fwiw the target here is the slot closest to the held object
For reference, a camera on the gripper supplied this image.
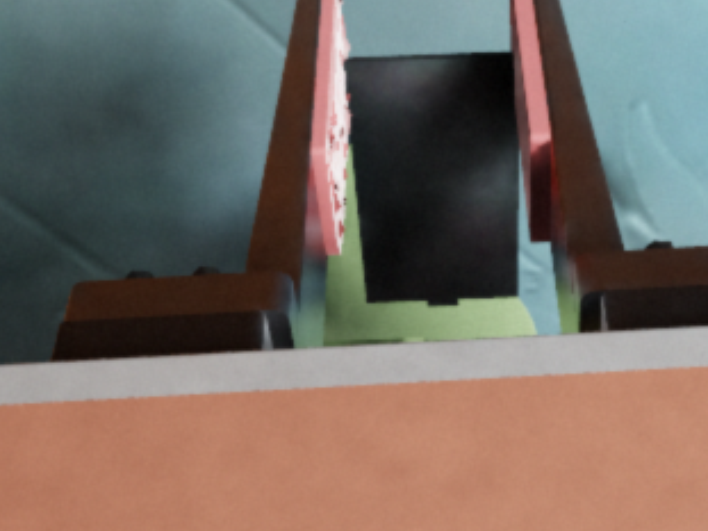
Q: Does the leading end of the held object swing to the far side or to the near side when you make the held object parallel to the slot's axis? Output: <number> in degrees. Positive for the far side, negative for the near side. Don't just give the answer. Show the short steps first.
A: Leading end at (442, 303)
50 mm back along its center line: (432, 89)
If it were straight, that would be at (432, 79)
The difference has a component of 9.5 px to the near side
At about 3.14 px/mm, that's 9.5 / 3.14 = 3.0 mm
Its tail end leans asin(3.0 / 50) = 3° that way, so its leading end points to the far side
Final answer: -3

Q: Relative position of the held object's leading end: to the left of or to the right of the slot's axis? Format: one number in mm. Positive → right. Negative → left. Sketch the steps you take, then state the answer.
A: Leading end at (442, 303), slot at (369, 348)
Gap along the axis ≈ 29.7 mm
Pushed straight in, it lands at (448, 413)
Its miss has a component of 73.5 px right
Scale that way ≈ 4.78 px/mm
Offset = 73.5 / 4.78 = 15.4 mm
Final answer: 15.4

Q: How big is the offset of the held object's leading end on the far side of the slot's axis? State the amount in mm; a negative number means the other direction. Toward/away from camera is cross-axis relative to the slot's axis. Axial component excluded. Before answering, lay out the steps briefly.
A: Leading end at (442, 303), slot at (369, 348)
Gap along the axis ≈ 29.7 mm
Pushed straight in, it lands at (448, 413)
Its miss has a component of 71.0 px to the near side
Scale that way ≈ 3.4 px/mm
Offset = 71.0 / 3.4 = 20.9 mm
Final answer: -20.9
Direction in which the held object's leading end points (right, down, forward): [0.03, 0.79, 0.61]
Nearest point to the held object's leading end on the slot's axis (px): (360, 240)
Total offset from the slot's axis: 25.9 mm
